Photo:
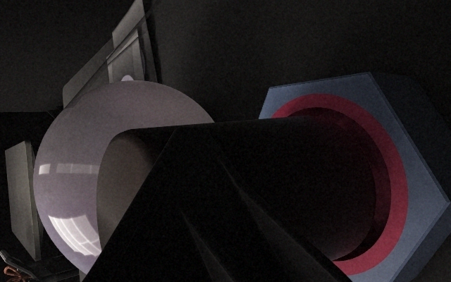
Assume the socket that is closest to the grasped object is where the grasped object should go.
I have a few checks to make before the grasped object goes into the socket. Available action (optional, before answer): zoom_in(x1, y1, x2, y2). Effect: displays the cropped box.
zoom_in(200, 32, 450, 282)
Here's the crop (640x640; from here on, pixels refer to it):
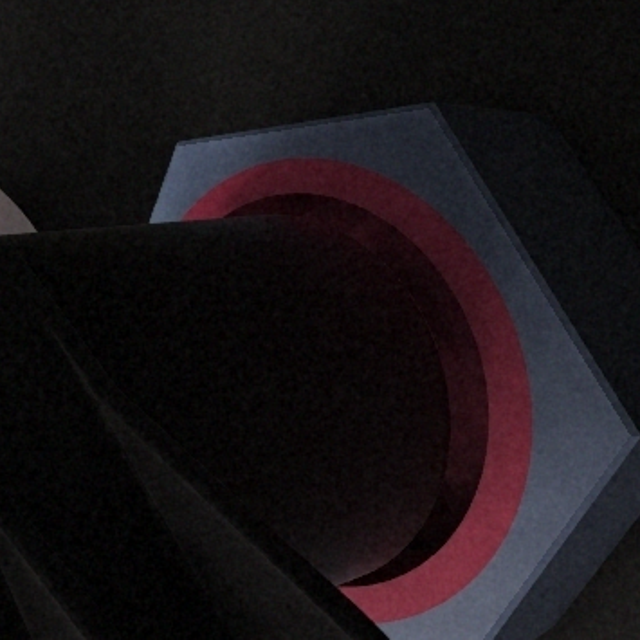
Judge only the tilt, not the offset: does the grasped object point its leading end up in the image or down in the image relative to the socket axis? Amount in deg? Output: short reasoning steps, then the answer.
Leading end at [276, 395]
30 mm back along its center line: [183, 415]
If it were straight, that would be at [181, 418]
The difference has a component of 1.8 px up in the image
At about 5.06 px/mm, that's 1.8 / 5.06 = 0.4 mm
Its back end leans asin(0.4 / 30) = 1° that way, so its leading end points down in the image
Final answer: 1° down
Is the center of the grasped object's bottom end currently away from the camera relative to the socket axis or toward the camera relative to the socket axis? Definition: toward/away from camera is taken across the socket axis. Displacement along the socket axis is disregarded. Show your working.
Leading end at [276, 395], socket at [293, 388]
Gap along the axis ≈ 1.7 mm
Pushed straight in, it lands at [281, 394]
Its miss has a component of 13.7 px away from the camera
Scale that way ≈ 3.57 px/mm
Offset = 13.7 / 3.57 = 3.8 mm
Final answer: Away
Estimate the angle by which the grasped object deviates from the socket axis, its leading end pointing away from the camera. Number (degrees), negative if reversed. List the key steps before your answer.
If it were straight, the grasped object would be seen about 40° from end-on
It's seen about 39° from end-on
Its back end leans 40 - 39 = 1° toward the camera, so its leading end points away from the camera
Final answer: 1
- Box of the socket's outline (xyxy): [158, 194, 488, 586]
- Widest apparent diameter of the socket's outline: 403 px
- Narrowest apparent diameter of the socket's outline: 319 px
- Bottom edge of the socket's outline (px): [348, 587]
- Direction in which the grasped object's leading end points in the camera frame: [0.78, -0.05, 0.62]
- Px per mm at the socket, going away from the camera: 3.6
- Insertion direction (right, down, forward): [0.79, -0.07, 0.61]
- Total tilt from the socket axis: 1°
